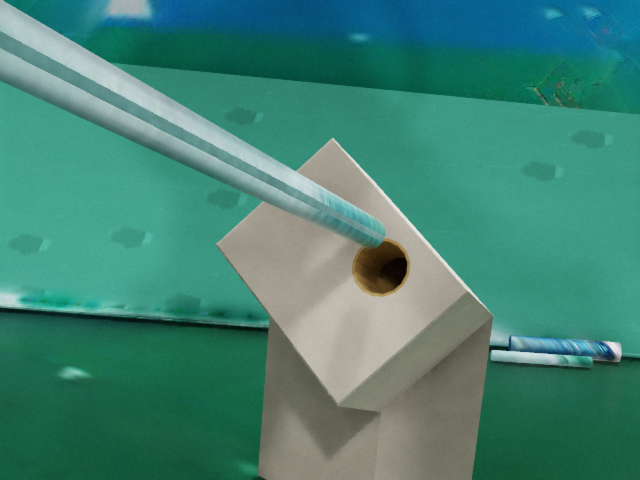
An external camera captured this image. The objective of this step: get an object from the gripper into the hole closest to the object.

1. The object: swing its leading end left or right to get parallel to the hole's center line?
Left
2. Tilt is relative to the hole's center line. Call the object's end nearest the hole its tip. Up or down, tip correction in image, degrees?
Down 4°
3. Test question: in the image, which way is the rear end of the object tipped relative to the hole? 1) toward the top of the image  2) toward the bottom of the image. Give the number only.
2
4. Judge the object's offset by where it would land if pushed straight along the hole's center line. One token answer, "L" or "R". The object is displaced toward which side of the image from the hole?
L
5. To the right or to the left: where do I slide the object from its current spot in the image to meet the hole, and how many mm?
To the right, 1.4 mm
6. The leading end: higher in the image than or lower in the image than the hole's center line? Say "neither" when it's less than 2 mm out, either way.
Higher
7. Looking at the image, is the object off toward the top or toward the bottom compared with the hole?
It's off toward the top of the image.
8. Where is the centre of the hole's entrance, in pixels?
(380, 267)
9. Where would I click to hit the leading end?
(370, 233)
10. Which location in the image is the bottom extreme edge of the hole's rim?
(381, 294)
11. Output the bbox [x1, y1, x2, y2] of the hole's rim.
[355, 241, 407, 293]
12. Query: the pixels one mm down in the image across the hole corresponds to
4.1
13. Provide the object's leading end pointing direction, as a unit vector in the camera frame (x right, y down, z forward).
[0.35, 0.15, 0.93]
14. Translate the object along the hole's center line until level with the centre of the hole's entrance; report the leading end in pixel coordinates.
(374, 236)
